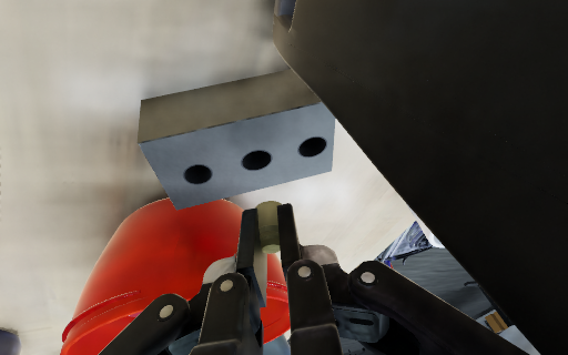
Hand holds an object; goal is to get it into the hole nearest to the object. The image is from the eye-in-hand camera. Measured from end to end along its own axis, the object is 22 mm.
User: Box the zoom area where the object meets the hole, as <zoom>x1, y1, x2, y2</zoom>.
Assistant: <zoom>190, 100, 350, 260</zoom>
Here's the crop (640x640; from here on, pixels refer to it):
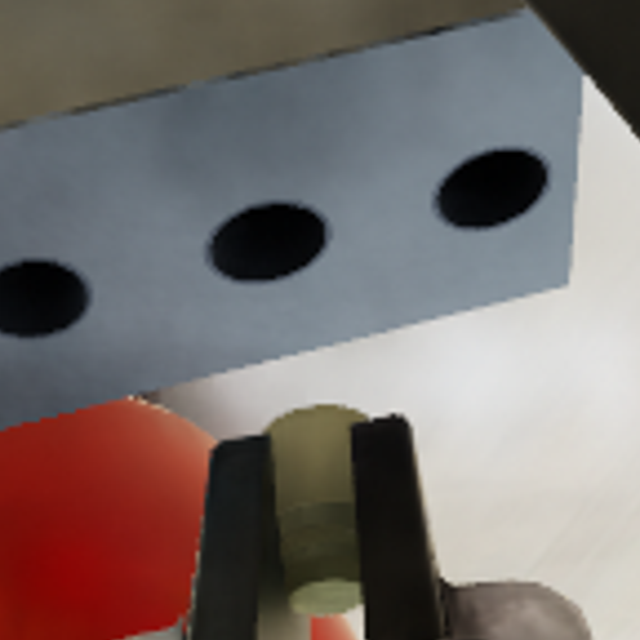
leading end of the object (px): x=319, y=433
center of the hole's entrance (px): x=268, y=243
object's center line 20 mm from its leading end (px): x=328, y=583
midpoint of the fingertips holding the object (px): x=326, y=489
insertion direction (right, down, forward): [-0.26, -0.71, 0.65]
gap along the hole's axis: 29 mm
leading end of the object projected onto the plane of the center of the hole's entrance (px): x=268, y=261
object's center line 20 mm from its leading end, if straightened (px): x=362, y=580
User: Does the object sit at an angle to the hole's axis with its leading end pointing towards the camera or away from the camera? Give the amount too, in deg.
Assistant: away, 2.7°
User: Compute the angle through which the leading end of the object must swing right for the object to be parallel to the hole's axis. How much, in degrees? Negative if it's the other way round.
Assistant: -10.0
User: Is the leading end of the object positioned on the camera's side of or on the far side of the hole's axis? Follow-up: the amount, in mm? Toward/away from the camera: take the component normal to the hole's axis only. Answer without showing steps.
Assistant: far side, 3 mm
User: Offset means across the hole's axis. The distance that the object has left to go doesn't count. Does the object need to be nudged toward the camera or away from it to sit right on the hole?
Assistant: Toward it
